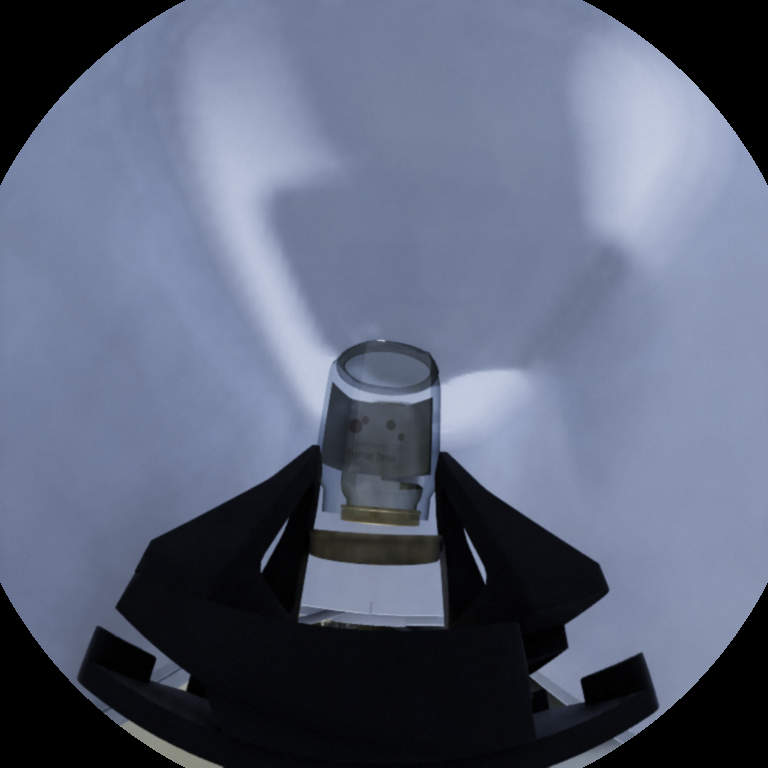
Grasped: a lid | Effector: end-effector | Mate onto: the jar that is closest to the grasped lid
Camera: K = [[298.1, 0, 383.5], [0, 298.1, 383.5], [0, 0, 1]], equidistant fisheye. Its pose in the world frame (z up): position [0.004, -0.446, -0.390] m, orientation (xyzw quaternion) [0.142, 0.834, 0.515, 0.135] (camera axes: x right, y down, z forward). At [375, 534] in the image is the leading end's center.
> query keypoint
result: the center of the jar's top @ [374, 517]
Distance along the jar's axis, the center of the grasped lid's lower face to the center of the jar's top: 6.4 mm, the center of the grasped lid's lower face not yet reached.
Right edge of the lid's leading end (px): [440, 535]
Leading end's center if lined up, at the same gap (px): [373, 533]

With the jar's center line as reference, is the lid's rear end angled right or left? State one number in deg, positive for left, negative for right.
-2

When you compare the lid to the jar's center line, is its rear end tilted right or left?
Right

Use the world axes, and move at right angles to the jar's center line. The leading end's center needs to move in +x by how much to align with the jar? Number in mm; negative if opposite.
3.3
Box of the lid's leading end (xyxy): [309, 528, 442, 535]

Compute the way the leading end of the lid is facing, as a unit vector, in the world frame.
[0.06, 0.05, -1.00]
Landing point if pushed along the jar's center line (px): [376, 517]
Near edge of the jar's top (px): [374, 517]

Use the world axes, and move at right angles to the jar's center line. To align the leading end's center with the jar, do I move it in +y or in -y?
+y

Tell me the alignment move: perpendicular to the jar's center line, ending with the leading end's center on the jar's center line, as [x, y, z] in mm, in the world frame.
[3.3, 5.7, 0.0]

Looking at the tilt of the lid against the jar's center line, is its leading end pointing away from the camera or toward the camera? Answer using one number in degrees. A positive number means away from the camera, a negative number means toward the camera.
4

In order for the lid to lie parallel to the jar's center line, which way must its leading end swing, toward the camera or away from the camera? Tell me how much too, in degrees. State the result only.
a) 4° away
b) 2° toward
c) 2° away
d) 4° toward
d
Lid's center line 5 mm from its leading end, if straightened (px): [374, 547]
